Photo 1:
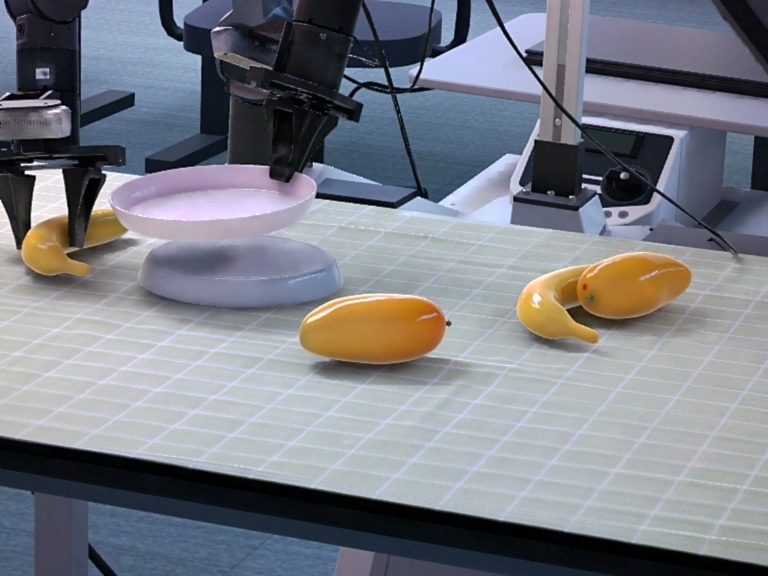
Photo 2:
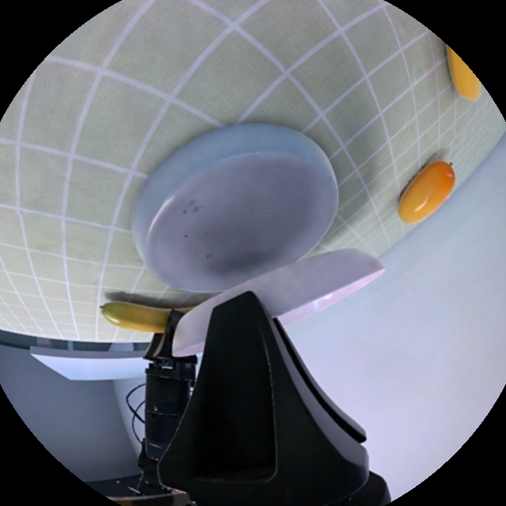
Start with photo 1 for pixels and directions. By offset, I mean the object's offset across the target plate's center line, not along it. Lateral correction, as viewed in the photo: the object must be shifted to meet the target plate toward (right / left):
Right
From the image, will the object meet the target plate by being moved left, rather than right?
No
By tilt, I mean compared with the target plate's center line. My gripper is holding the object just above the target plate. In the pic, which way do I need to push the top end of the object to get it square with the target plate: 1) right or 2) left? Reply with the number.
1
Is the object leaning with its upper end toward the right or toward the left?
Its upper end is leaning toward the left.
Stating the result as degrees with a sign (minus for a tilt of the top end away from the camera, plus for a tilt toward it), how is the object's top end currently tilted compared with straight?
+2°
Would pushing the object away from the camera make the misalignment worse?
No
